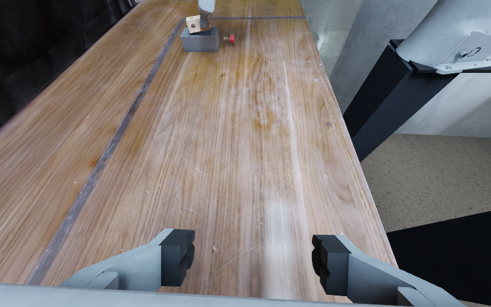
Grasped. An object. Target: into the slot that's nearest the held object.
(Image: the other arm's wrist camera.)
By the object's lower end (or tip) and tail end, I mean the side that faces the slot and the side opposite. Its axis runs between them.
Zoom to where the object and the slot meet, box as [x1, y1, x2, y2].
[140, 0, 240, 100]
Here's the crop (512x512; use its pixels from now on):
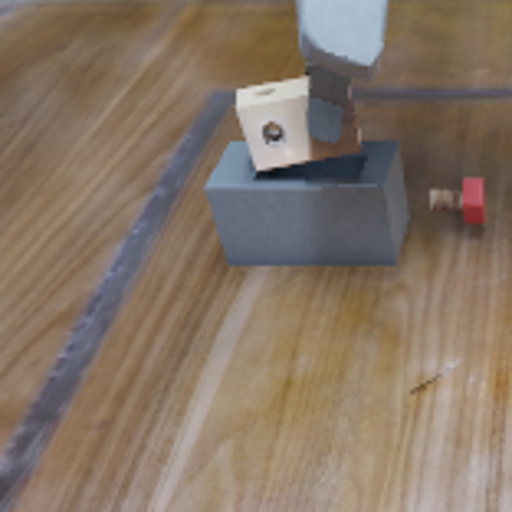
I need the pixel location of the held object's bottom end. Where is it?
(308, 152)
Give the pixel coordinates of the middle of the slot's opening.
(311, 167)
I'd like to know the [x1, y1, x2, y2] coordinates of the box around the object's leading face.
[256, 133, 362, 172]
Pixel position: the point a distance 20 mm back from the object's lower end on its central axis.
(297, 110)
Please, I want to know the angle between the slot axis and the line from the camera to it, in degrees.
70
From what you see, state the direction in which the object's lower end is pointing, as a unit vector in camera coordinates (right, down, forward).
[0.10, 0.58, 0.81]
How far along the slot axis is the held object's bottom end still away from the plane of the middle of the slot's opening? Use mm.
8.2 mm
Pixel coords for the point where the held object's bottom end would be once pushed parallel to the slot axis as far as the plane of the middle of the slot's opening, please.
(312, 168)
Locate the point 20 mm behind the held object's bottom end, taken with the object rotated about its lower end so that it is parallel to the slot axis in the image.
(299, 110)
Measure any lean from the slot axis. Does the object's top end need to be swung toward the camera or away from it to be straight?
The top end needs to be swung toward the camera.
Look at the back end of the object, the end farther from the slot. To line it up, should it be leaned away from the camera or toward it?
Toward it
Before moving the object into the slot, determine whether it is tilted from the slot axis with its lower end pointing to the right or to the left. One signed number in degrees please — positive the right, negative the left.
4
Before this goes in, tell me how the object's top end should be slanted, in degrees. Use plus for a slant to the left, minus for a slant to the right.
-4°
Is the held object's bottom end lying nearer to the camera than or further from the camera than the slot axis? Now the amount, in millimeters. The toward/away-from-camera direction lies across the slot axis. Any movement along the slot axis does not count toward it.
Can't tell exactly from this view: somewhere between 8.0 mm nearer and 11.0 mm further. I'd look again from closer, or from another side.
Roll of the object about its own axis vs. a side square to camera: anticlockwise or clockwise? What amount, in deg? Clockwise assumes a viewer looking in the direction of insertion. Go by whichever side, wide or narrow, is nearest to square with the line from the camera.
5° clockwise
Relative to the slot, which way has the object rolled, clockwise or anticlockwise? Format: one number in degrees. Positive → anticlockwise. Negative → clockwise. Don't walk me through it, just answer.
13
